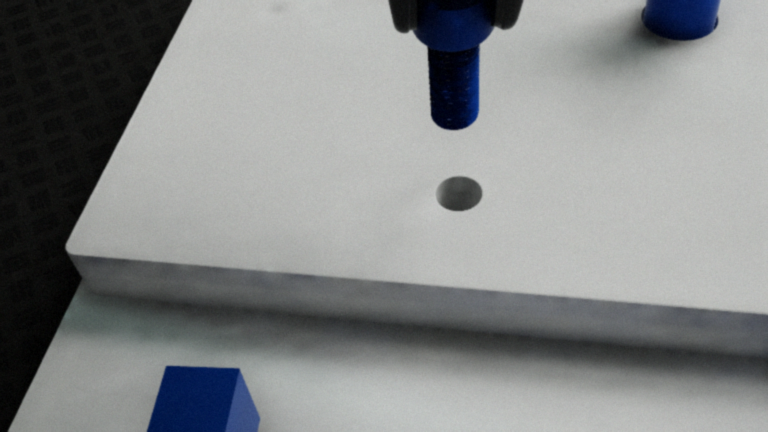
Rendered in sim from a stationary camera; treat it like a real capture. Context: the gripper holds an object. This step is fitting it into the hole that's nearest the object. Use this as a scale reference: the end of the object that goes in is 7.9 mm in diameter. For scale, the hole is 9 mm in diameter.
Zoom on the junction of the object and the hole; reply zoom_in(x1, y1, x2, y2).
zoom_in(300, 0, 690, 390)
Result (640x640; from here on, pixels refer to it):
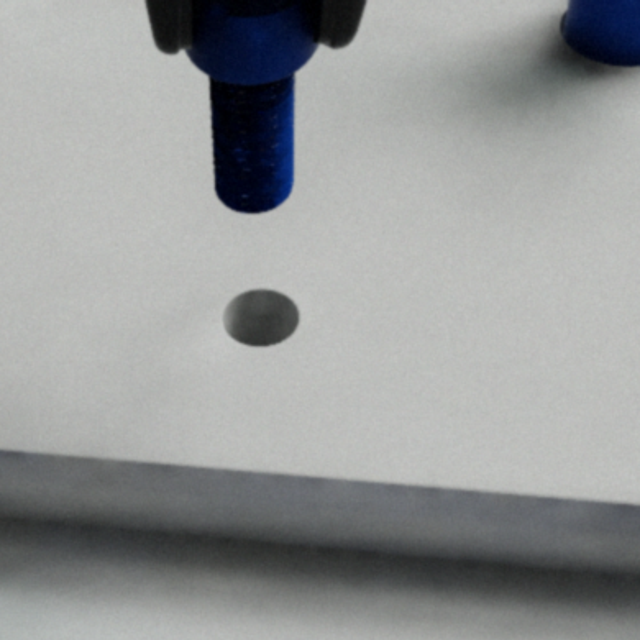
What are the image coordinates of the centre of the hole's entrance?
(260, 317)
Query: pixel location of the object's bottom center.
(254, 187)
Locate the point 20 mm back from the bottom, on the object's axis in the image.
(250, 38)
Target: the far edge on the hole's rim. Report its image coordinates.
(259, 289)
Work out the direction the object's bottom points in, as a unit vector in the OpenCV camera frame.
[0.08, 0.58, 0.81]
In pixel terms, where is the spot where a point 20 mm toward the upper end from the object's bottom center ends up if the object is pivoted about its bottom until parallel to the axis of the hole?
(248, 24)
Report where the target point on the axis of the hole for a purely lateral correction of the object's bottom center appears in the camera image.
(254, 144)
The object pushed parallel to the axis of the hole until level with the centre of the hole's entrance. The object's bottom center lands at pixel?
(259, 359)
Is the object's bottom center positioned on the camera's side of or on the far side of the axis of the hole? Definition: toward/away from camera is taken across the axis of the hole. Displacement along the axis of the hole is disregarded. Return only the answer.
Camera's side
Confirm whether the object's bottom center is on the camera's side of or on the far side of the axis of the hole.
Camera's side
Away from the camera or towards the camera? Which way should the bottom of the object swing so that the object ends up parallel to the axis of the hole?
Towards
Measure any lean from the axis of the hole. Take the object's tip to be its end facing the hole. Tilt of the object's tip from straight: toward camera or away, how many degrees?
Away, 5°
